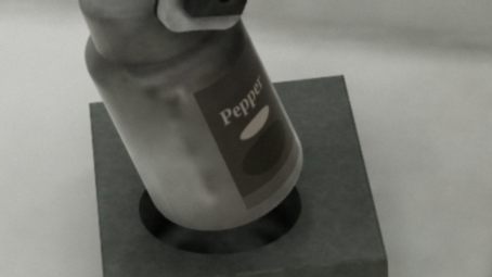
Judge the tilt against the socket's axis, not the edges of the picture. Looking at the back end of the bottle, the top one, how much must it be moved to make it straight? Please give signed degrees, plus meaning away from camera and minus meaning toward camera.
+7°
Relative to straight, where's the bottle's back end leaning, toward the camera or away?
It's leaning toward the camera.
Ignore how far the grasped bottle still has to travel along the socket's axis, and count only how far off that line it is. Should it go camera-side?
Yes.
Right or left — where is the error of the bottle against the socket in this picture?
Right
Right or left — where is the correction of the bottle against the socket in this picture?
Left
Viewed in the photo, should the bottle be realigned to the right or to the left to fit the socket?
Left
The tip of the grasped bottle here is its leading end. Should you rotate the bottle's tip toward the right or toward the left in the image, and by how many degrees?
Toward the left, 14°
